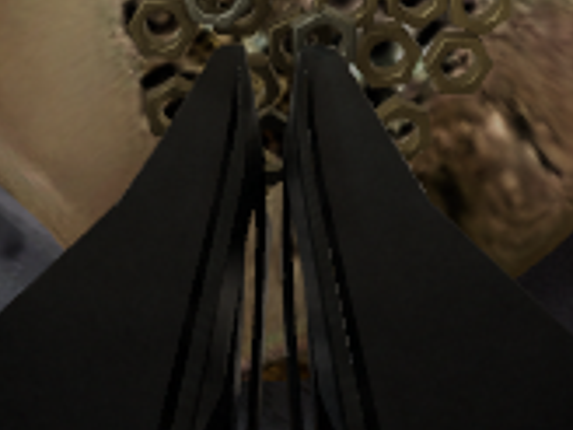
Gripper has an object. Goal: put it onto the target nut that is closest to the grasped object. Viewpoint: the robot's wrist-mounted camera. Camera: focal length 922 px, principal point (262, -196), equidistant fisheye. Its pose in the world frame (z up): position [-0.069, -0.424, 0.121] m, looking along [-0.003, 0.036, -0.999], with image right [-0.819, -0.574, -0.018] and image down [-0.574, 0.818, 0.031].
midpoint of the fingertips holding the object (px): (268, 93)
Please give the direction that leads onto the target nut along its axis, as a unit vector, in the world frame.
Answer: [0.00, 0.00, -1.00]
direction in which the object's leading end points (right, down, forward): [0.01, 0.10, 0.99]
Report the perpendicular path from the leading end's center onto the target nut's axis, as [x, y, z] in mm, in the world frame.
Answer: [3.9, -0.1, 0.0]
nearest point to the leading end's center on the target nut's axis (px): (242, 124)
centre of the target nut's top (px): (246, 89)
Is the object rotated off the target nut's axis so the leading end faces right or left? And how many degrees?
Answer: Unclear from this view: somewhere between 16.0° left and 12.0° right. I'd look again from closer, or from another side.
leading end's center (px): (269, 142)
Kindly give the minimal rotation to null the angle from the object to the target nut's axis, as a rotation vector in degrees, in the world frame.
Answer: [-7, -4, 0]
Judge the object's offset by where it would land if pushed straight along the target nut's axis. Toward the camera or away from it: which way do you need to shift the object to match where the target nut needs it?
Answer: Toward
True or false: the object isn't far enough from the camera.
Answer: False
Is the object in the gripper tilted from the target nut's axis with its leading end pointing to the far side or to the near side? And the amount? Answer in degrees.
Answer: Can't tell exactly from this view: probably between 16.0° to the near side and 14.0° to the far side. A closer look or another angle would help.
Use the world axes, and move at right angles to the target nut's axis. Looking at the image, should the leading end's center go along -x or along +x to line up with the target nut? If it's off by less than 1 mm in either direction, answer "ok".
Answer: +x
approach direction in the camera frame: [0.02, -0.03, 1.00]
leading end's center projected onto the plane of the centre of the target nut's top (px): (270, 106)
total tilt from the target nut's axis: 7.8°
